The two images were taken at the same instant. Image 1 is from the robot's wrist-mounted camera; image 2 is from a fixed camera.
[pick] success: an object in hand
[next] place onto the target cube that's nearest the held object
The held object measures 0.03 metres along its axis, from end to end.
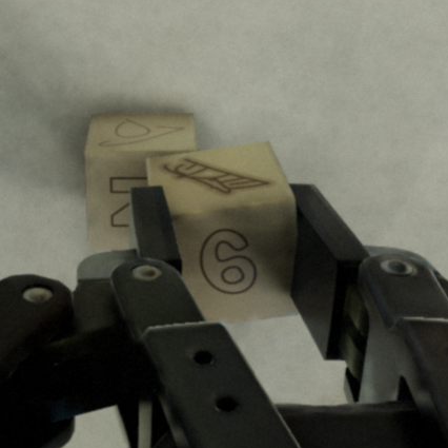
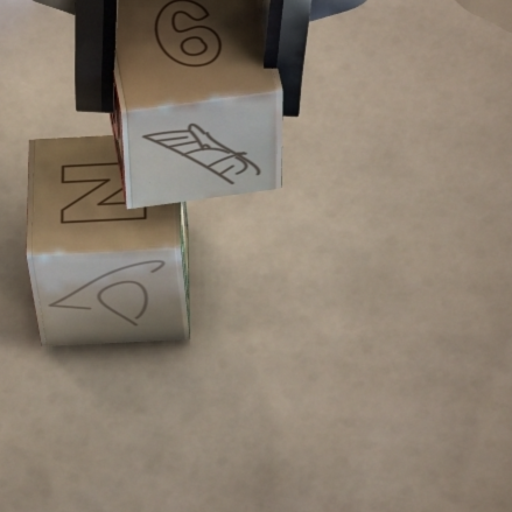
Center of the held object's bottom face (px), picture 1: [212, 202]
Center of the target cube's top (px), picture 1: [141, 202]
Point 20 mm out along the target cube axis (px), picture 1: [141, 239]
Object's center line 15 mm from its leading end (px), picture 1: [220, 233]
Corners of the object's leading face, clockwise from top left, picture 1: [145, 157], [268, 139], [276, 244], [161, 259]
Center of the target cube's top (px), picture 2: [103, 191]
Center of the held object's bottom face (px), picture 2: [192, 139]
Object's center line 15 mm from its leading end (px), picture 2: [190, 90]
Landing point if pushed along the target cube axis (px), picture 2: [194, 169]
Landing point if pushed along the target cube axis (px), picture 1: [209, 187]

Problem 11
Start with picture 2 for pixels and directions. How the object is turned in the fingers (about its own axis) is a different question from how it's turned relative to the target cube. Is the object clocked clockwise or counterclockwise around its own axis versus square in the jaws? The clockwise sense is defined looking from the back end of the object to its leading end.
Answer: Counterclockwise

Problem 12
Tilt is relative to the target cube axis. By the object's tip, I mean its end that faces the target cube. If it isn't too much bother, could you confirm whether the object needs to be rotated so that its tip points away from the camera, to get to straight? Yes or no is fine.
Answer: No

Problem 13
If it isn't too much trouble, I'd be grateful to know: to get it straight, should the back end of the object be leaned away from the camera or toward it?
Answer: Away

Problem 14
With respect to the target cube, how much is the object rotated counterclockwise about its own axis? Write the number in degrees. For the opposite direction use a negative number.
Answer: 8

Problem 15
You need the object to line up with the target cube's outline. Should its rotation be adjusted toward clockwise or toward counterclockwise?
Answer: It should be adjusted toward clockwise.

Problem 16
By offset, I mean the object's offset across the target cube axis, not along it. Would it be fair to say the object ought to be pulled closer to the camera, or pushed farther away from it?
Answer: pulled

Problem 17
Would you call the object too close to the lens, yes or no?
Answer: No

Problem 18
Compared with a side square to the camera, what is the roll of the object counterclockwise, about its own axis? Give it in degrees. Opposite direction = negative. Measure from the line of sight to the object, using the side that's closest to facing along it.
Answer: 8

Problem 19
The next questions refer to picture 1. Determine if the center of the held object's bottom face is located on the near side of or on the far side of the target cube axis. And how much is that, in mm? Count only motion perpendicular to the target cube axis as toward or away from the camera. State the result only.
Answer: Near side, 3 mm

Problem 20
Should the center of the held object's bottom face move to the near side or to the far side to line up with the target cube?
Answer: Far side

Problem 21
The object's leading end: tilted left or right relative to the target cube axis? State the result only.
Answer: Left

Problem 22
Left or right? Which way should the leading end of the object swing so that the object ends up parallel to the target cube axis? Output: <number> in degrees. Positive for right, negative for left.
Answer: 2

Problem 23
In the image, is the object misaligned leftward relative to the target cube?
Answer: No

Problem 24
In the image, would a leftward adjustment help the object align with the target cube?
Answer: Yes
